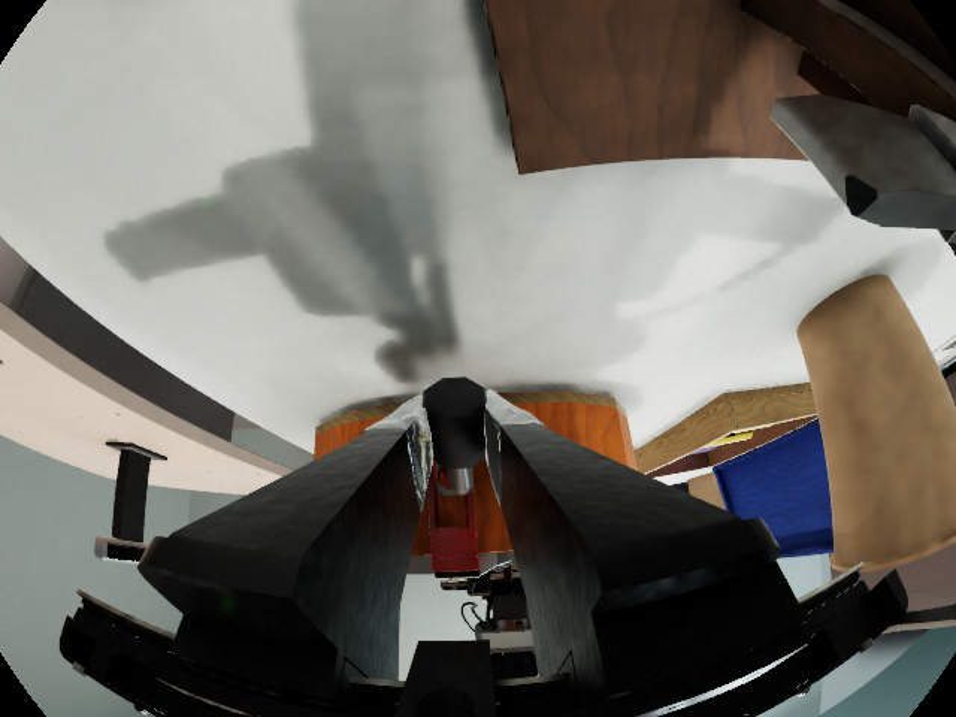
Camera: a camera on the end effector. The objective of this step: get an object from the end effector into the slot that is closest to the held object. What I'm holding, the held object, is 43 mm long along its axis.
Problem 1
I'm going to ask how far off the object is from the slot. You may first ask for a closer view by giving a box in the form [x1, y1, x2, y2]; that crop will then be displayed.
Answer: [390, 430, 550, 590]
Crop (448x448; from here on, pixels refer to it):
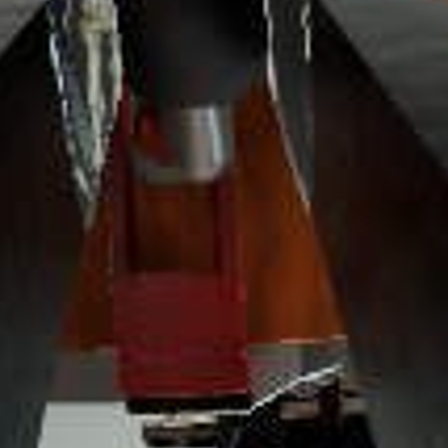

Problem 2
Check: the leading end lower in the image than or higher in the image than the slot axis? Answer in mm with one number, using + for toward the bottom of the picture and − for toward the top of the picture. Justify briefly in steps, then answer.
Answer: Leading end at (202, 165), slot at (170, 176)
Gap along the axis ≈ 4.0 mm
Pushed straight in, it lands at (207, 169)
Its miss has a component of 7.4 px toward the top of the picture
Scale that way ≈ 7.86 px/mm
Offset = 7.4 / 7.86 = 0.9 mm
So: -0.9

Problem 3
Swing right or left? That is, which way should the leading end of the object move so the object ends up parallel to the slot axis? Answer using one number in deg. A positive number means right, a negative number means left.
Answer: 5

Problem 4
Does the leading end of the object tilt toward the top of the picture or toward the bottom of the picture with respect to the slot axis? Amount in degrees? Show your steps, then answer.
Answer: Leading end at (202, 165)
20 mm back along its center line: (193, 59)
If it were straight, that would be at (171, 141)
The difference has a component of 85.7 px toward the top of the picture
At about 9.27 px/mm, that's 85.7 / 9.27 = 9.2 mm
Its rear end leans asin(9.2 / 20) = 27° that way, so its leading end points toward the bottom of the picture
So: 27 degrees down

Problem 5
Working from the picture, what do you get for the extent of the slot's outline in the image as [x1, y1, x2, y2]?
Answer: [126, 78, 217, 275]

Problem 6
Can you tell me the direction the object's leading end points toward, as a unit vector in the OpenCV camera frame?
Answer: [0.02, 0.81, 0.59]

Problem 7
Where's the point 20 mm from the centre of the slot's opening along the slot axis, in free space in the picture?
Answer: (135, 155)

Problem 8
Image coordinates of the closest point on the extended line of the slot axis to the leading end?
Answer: (164, 172)
